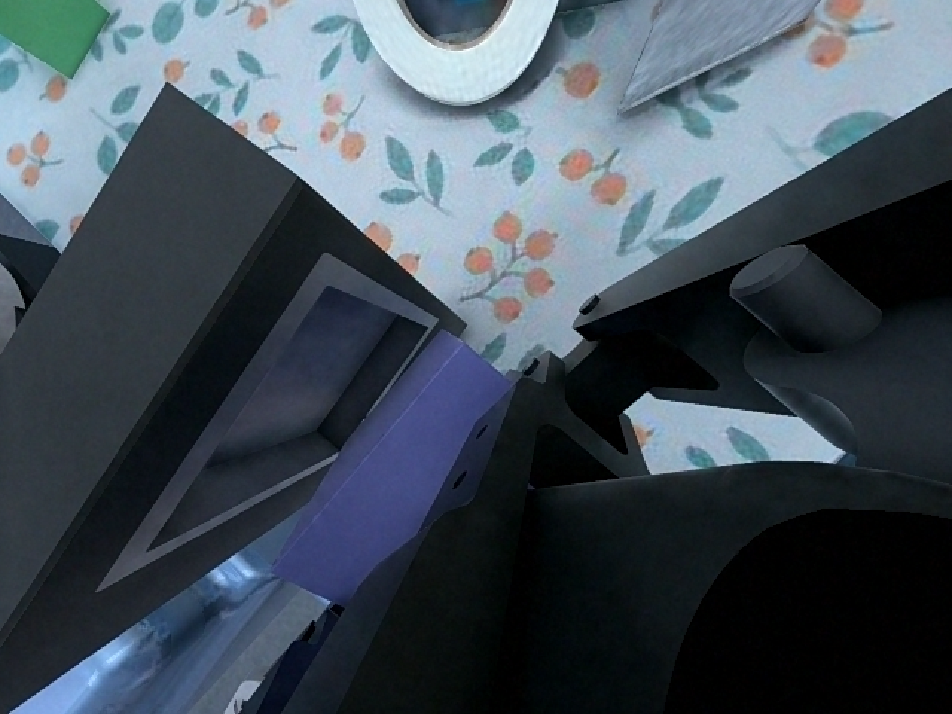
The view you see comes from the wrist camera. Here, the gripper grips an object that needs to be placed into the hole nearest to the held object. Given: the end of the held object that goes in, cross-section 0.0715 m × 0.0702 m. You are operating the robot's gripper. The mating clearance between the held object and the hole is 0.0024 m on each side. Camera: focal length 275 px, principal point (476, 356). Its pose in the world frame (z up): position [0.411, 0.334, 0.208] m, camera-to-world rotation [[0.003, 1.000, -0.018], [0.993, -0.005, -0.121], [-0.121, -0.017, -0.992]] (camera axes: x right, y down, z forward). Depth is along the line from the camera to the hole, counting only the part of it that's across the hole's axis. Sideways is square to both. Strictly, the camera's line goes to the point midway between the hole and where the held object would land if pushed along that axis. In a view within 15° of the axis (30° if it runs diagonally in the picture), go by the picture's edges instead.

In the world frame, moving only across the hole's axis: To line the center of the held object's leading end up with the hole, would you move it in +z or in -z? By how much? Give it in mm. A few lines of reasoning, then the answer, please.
Move down in the image ≈ 8.2 mm, along [0.73, -0.54, 0.43]
Move away from the camera ≈ 1.2 mm, along [0.34, -0.25, -0.90]
z: 8.2 × 0.43 + 1.2 × -0.9 = 2.4 mm
Final answer: +z, 2.4 mm
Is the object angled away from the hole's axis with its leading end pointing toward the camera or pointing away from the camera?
Toward
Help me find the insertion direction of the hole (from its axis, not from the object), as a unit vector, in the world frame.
[-0.60, -0.80, 0.00]
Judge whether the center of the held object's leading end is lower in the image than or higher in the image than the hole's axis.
Higher
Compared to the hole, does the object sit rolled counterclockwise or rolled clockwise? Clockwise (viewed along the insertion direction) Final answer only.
Clockwise
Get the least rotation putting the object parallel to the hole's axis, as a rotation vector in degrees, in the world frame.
[16, -12, 5]
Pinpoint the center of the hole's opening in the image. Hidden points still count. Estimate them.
(336, 401)
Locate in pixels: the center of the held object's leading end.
(383, 407)
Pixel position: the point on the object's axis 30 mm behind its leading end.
(447, 453)
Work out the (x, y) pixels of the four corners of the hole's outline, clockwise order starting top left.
(327, 284), (429, 327), (340, 451), (142, 556)
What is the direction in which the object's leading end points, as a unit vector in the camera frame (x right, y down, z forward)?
[-0.74, -0.63, -0.24]
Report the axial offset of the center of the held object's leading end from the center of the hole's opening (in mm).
14.7 mm
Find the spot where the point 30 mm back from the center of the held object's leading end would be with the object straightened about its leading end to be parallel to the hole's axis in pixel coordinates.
(449, 461)
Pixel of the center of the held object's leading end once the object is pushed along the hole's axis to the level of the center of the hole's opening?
(353, 383)
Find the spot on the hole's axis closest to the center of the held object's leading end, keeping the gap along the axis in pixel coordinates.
(367, 426)
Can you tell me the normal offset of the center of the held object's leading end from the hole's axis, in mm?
8.3 mm
